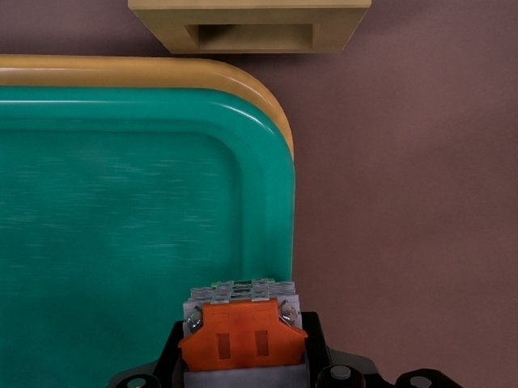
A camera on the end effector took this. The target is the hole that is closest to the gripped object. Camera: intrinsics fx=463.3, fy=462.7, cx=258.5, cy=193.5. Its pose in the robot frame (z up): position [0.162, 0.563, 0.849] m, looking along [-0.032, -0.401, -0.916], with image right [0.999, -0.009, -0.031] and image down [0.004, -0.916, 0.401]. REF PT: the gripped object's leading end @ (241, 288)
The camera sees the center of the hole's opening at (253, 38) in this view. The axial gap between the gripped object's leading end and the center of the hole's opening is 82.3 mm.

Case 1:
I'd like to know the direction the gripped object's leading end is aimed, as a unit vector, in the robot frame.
[-0.07, 0.94, -0.34]
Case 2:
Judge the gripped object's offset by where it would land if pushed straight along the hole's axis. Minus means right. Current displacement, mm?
4 mm
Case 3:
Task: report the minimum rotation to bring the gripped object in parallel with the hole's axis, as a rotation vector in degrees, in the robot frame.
[1, -1, -4]
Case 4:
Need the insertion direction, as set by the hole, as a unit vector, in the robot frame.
[0.00, 0.94, -0.34]
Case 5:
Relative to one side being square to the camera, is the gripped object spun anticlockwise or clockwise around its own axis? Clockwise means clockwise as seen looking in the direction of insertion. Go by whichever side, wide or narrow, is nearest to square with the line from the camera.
Anticlockwise
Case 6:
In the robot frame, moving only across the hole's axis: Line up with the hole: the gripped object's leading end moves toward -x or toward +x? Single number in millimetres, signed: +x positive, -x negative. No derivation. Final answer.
+4
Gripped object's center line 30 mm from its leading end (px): (248, 376)
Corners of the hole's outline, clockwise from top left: (182, 24), (321, 23), (312, 49), (199, 49)
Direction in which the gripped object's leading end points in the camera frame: [-0.07, -1.00, -0.06]
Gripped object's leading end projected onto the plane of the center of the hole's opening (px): (241, 36)
